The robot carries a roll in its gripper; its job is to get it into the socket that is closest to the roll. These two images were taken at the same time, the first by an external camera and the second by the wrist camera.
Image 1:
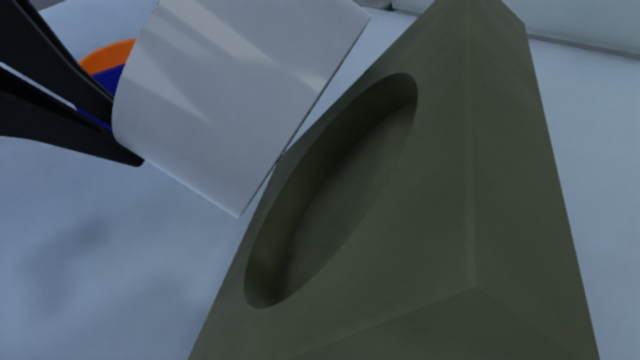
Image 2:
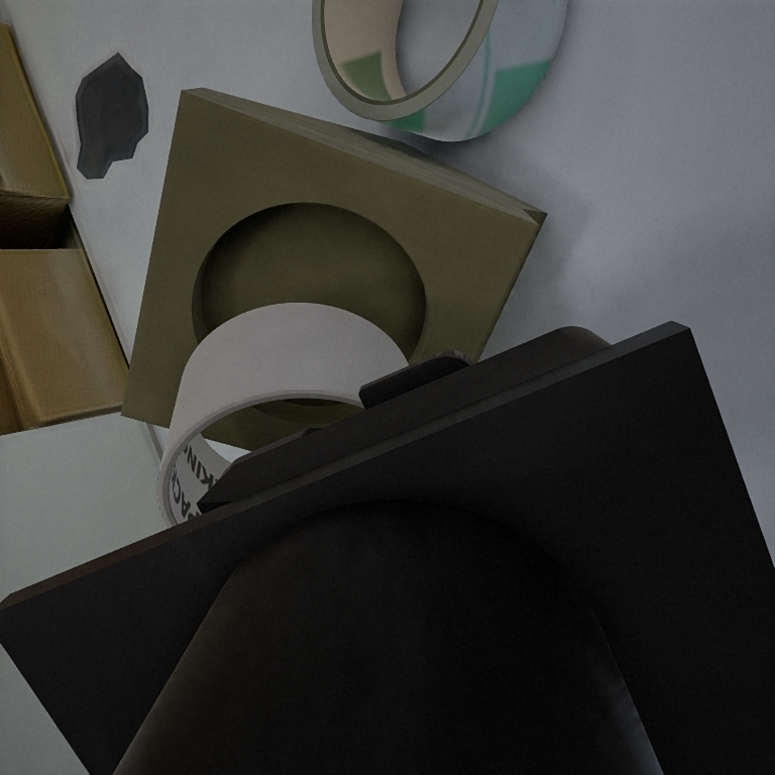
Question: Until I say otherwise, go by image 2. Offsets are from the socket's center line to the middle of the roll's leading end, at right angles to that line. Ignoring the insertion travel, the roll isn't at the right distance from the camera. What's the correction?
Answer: Bring it closer to the camera.
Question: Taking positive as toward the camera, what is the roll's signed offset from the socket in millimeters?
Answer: -26.8 mm
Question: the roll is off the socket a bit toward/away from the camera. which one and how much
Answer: away, 26.8 mm
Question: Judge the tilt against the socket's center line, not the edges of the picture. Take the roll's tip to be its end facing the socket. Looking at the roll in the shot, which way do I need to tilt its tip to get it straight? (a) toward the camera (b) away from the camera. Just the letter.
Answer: b
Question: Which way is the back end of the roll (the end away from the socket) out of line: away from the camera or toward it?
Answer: Away from the camera
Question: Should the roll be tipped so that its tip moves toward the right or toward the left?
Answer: Its tip should move toward the right.
